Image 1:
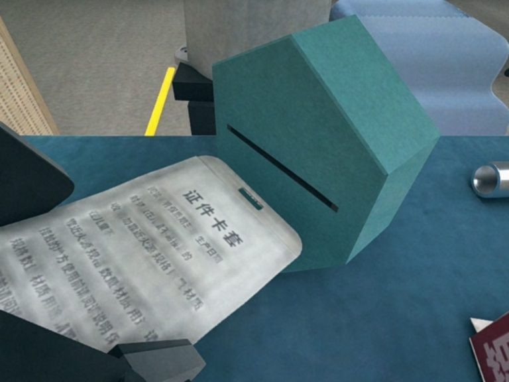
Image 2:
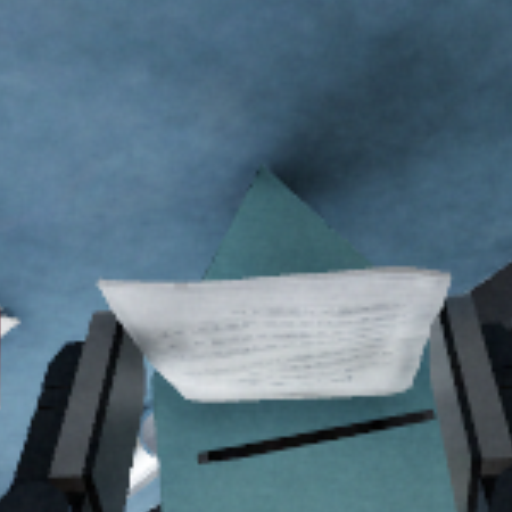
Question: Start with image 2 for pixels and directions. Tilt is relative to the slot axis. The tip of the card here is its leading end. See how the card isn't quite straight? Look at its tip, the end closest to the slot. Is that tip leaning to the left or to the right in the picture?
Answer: Right
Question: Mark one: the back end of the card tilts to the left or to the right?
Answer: left
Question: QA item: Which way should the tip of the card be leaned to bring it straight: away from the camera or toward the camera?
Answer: The tip should be leaned 12° toward the camera.
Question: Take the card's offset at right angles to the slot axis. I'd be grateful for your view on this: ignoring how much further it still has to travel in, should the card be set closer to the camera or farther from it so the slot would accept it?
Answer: closer
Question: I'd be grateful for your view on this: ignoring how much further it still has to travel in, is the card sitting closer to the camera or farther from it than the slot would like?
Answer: farther
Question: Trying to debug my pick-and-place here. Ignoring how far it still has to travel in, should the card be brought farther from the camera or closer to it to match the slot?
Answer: Closer
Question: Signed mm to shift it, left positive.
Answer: -6.0 mm
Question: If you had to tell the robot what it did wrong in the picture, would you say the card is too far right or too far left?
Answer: I'd say it's too far left.
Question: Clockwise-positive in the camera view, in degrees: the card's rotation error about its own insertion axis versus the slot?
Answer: 9°
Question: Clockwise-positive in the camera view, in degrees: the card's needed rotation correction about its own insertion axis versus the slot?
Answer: -9°
